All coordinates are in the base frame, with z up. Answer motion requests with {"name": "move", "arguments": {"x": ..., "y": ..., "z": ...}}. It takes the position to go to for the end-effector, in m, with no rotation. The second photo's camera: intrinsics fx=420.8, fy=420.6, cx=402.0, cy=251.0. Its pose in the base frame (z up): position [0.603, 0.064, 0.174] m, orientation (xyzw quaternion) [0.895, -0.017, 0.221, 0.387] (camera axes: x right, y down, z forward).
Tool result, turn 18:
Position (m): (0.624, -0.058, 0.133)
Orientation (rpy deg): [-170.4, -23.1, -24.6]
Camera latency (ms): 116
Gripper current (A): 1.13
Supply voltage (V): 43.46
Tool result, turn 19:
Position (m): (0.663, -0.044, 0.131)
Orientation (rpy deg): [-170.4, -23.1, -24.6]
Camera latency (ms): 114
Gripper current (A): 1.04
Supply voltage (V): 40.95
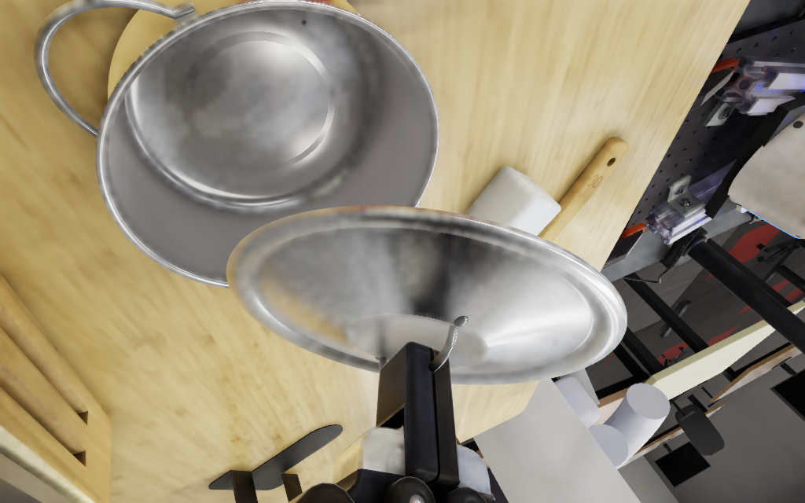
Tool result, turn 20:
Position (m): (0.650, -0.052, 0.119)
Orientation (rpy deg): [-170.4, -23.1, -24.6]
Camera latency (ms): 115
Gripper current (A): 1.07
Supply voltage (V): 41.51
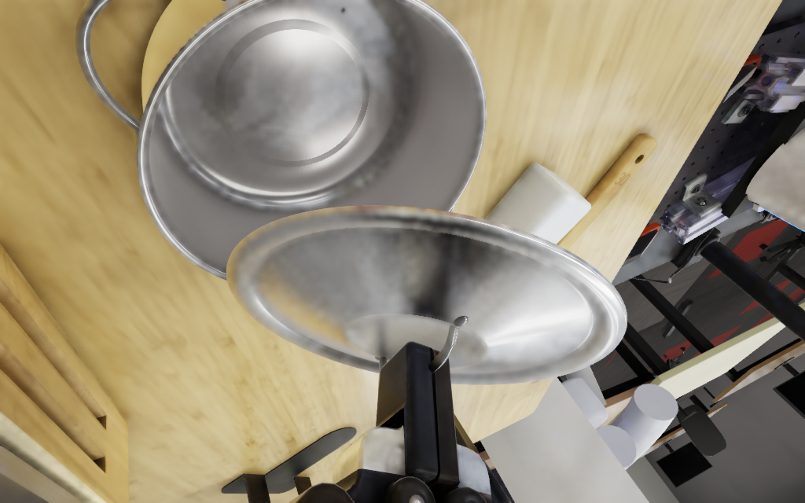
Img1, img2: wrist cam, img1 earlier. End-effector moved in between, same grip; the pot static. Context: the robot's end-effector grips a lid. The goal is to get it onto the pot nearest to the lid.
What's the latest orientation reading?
[-170.4, -23.1, -24.6]
